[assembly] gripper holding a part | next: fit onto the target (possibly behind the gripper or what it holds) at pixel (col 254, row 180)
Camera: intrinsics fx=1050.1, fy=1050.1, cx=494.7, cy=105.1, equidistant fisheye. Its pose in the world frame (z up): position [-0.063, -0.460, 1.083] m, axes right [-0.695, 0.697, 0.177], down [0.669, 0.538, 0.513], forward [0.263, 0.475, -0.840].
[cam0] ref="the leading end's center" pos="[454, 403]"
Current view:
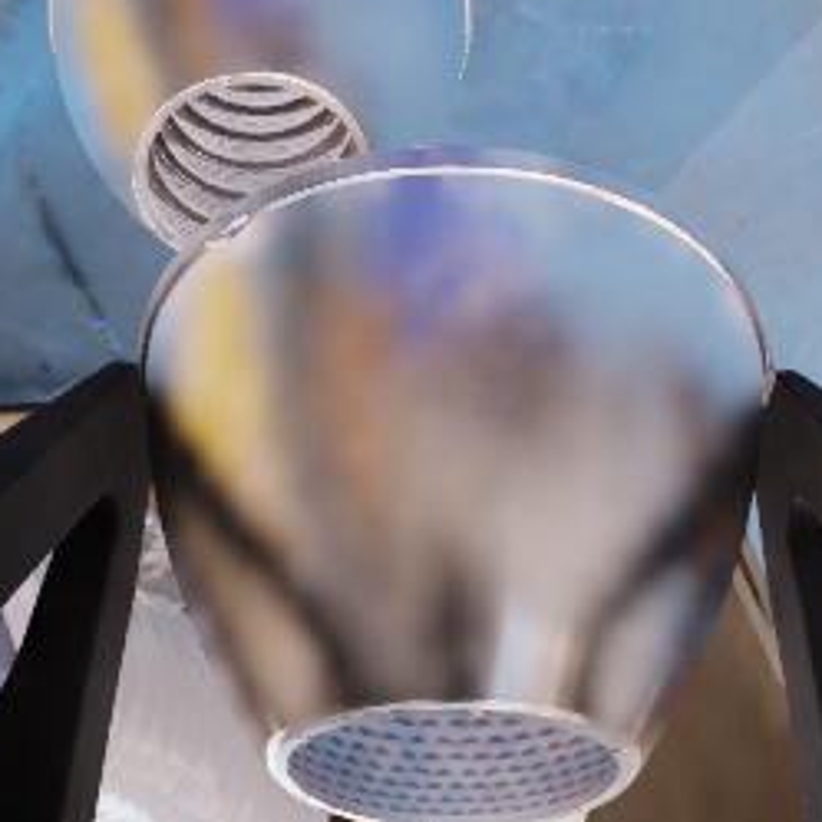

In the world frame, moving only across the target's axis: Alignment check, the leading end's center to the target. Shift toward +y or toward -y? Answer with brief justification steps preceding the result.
Move to the right ≈ -21.3 mm, along [-0.70, 0.72, 0.00]
Move away from the viewer ≈ -11.0 mm, along [0.72, 0.70, 0.00]
y: -21.3 × 0.72 + -11.0 × 0.7 = -23.0 mm
Answer: -y

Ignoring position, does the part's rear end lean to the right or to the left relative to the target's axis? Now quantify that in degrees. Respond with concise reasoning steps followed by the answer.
Leading end at [454, 403]
30 mm back along its center line: [452, 636]
If it were straight, that would be at [502, 629]
The difference has a component of 49.6 px to the left
At about 10.66 px/mm, that's 49.6 / 10.66 = 4.7 mm
Its rear end leans asin(4.7 / 30) = 9° that way, so its leading end points to the right
Answer: left, 9 degrees

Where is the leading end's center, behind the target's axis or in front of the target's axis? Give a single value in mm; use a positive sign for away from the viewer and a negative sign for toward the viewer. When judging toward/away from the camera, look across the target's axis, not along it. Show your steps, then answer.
Leading end at [454, 403], target at [254, 180]
Gap along the axis ≈ 31.7 mm
Pushed straight on, it lands at [420, 232]
Its miss has a component of 67.0 px away from the viewer
Scale that way ≈ 6.09 px/mm
Offset = 67.0 / 6.09 = 11.0 mm
Answer: 11.0

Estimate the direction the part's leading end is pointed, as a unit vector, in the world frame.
[-0.12, 0.10, -0.99]

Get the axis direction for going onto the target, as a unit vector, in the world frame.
[0.00, 0.00, -1.00]

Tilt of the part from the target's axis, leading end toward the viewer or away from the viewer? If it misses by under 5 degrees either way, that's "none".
none

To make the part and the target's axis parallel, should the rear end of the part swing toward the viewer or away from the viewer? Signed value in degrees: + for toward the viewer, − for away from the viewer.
1
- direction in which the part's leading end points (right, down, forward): [-0.02, -0.54, 0.84]
